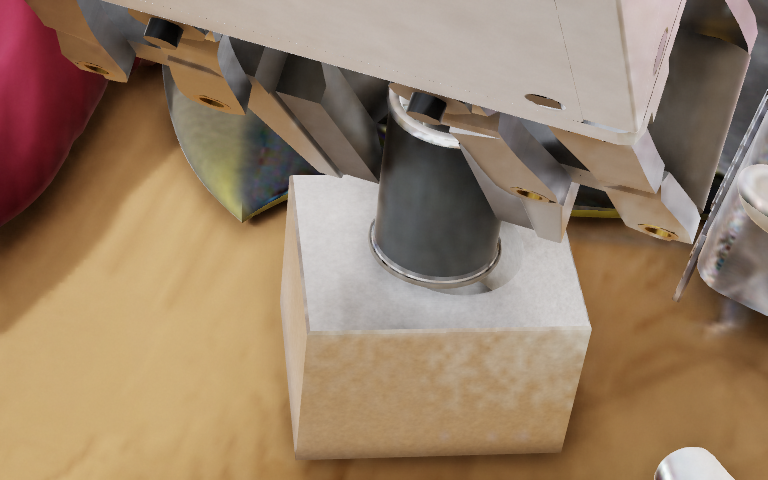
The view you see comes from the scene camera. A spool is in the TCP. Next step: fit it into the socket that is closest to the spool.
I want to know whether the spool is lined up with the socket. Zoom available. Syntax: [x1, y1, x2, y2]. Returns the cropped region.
[270, 70, 610, 410]
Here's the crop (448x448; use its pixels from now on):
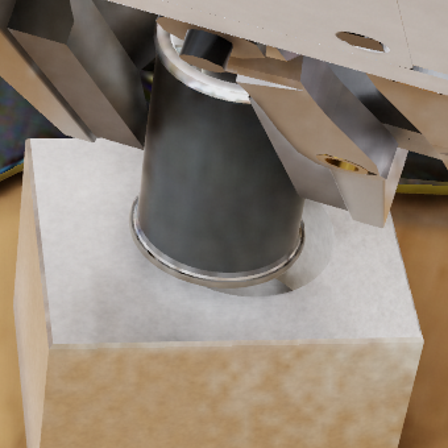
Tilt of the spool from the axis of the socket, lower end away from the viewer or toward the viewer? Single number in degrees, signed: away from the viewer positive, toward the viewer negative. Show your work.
If it were straight, the spool would be seen about 46° from end-on
It's seen about 49° from end-on
Its tail end leans 49 - 46 = 3° away from the viewer, so its lower end points toward the viewer
Answer: -3
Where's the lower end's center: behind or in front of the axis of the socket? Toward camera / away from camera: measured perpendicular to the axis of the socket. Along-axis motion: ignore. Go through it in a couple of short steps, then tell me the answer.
Lower end at (216, 228), socket at (244, 230)
Gap along the axis ≈ 2.6 mm
Pushed straight in, it lands at (214, 241)
Its miss has a component of 15.0 px toward the viewer
Scale that way ≈ 4.88 px/mm
Offset = 15.0 / 4.88 = 3.1 mm
Answer: in front
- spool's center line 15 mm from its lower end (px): (229, 146)
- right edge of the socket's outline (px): (334, 245)
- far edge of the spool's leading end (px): (226, 172)
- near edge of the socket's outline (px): (234, 295)
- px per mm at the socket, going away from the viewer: 4.8
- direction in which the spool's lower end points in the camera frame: [-0.10, 0.75, 0.65]
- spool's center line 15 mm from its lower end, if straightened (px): (229, 150)
